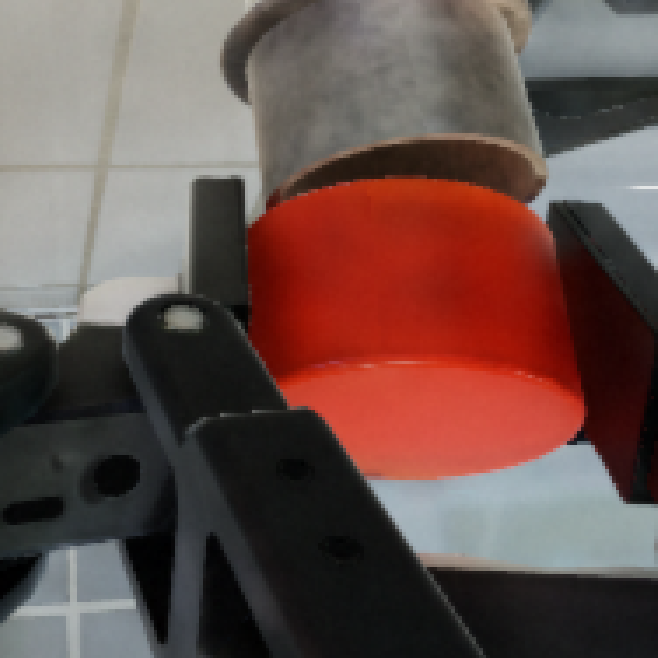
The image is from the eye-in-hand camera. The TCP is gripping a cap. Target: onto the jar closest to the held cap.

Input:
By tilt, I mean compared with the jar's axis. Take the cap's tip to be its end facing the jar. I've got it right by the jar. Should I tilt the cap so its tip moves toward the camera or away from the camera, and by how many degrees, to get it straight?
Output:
Tip toward the camera, 6°
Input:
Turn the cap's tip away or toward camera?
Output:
toward
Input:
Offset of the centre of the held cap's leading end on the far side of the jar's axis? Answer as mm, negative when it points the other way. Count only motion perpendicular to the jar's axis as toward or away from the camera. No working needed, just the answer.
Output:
7.5
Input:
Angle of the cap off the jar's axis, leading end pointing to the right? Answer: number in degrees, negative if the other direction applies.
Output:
5
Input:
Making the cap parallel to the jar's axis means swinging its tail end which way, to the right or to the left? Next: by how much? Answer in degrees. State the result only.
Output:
Right, 5 deg
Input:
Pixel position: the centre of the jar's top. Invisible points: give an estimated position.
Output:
(405, 198)
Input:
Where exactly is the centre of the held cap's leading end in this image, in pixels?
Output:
(392, 254)
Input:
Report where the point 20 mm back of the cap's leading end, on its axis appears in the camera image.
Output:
(405, 400)
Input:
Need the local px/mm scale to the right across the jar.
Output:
7.6
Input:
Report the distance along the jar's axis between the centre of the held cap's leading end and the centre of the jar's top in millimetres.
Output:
4.7 mm
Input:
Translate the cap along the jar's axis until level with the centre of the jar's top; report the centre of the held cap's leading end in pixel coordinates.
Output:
(386, 222)
